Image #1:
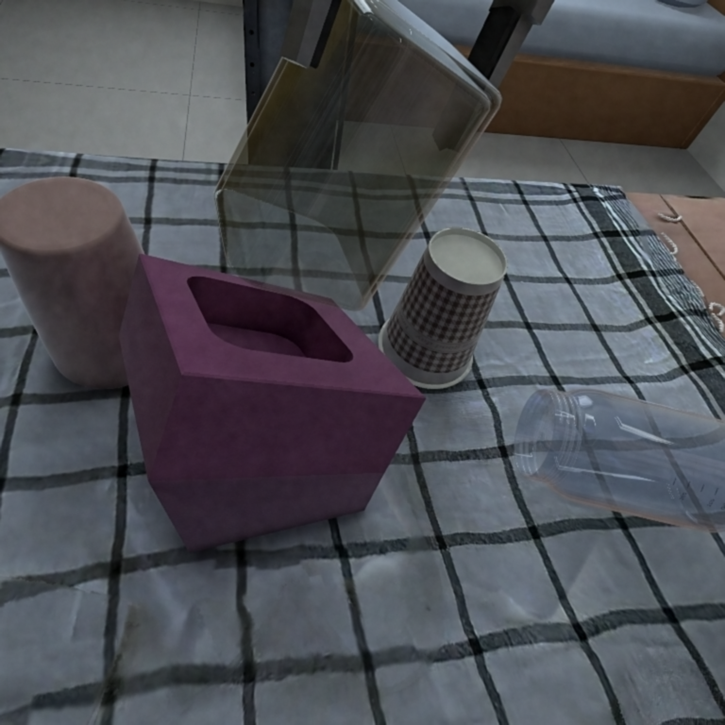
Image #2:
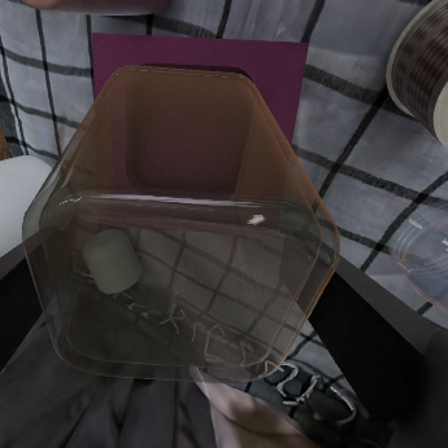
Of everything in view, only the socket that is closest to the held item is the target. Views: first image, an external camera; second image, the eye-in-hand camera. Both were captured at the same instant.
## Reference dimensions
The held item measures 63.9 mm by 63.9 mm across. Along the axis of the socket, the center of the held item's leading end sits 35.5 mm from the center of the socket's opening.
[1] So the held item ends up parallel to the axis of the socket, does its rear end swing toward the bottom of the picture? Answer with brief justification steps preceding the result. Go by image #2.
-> Leading end at (177, 148)
50 mm back along its center line: (175, 208)
If it were straight, that would be at (178, 157)
The difference has a component of 52.5 px toward the bottom of the picture
At about 3.28 px/mm, that's 52.5 / 3.28 = 16.0 mm
Its rear end leans asin(16.0 / 50) = 19° that way, so its leading end points toward the top of the picture
So: no
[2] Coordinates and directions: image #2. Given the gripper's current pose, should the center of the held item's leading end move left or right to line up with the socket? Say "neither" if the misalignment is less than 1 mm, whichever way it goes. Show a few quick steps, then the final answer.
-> Leading end at (177, 148), socket at (187, 134)
Gap along the axis ≈ 35.5 mm
Pushed straight in, it lands at (177, 145)
Its miss has a component of 10.2 px left
Scale that way ≈ 1.79 px/mm
Offset = 10.2 / 1.79 = 5.7 mm
So: right
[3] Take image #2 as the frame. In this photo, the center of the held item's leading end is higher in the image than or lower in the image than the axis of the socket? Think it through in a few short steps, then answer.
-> Leading end at (177, 148), socket at (187, 134)
Gap along the axis ≈ 35.5 mm
Pushed straight in, it lands at (177, 145)
Its miss has a component of 10.7 px toward the bottom of the picture
Scale that way ≈ 1.87 px/mm
Offset = 10.7 / 1.87 = 5.7 mm
So: lower
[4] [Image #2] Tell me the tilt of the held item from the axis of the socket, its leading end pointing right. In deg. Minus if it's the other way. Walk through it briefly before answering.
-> Leading end at (177, 148)
50 mm back along its center line: (175, 208)
If it were straight, that would be at (178, 157)
The difference has a component of 2.2 px left
At about 3.29 px/mm, that's 2.2 / 3.29 = 0.7 mm
Its rear end leans asin(0.7 / 50) = 1° that way, so its leading end points right
So: 1
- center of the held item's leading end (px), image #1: (291, 249)
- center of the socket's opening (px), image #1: (270, 317)
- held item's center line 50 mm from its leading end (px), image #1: (352, 145)
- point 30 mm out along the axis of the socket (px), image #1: (293, 258)
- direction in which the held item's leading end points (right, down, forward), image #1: [-0.53, 0.62, 0.57]
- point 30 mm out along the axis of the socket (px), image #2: (190, 135)
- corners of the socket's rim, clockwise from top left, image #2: (125, 61), (258, 67), (242, 198), (125, 193)
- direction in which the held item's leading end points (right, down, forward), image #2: [0.03, -0.61, 0.79]
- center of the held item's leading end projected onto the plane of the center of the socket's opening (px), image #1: (264, 321)
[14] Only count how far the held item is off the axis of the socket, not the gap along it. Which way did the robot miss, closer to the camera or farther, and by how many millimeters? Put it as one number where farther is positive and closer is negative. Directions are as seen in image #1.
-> -7.8 mm
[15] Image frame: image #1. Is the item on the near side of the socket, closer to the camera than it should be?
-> Yes
